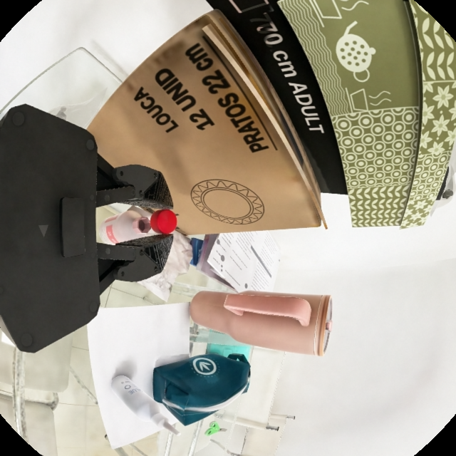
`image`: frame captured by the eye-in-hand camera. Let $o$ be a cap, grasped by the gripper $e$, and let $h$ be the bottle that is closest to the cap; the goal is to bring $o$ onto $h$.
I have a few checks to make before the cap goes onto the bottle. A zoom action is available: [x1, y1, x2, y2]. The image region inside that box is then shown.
[100, 170, 200, 270]
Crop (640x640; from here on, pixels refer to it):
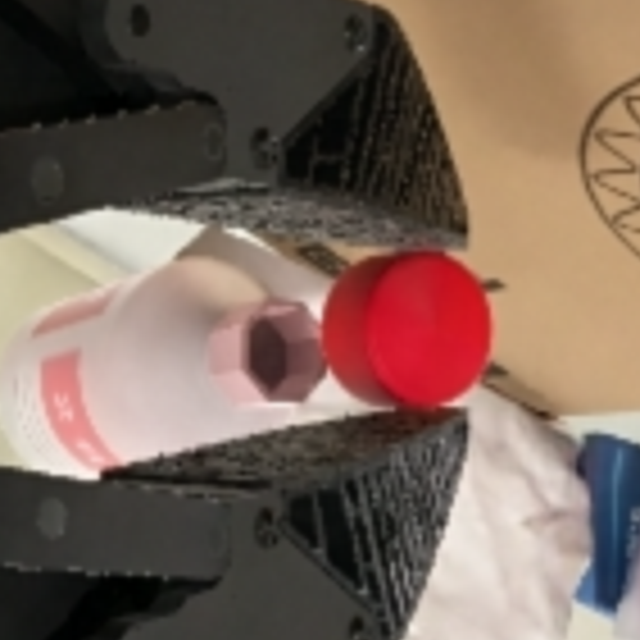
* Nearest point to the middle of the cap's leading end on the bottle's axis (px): x=370, y=334
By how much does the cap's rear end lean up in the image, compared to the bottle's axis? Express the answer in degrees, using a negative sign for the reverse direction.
-4
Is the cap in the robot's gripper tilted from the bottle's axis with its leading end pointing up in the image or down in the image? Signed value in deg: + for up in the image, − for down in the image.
4
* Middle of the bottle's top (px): x=285, y=349
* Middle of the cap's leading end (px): x=382, y=331
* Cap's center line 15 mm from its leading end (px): x=432, y=329
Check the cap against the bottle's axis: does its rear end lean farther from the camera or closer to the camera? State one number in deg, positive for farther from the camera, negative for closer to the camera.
-6
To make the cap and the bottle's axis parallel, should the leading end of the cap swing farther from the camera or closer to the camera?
Closer
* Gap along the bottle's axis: 26 mm
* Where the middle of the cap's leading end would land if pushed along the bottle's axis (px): x=297, y=346
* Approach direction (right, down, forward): [-0.81, 0.08, 0.57]
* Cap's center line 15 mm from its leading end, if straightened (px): x=440, y=321
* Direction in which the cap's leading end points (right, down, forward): [-0.76, 0.00, 0.65]
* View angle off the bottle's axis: 32°
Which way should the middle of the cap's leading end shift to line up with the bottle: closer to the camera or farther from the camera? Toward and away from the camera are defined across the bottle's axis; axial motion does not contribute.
Closer
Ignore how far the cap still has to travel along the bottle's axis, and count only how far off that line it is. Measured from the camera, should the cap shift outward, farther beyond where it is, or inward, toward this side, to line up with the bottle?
Inward
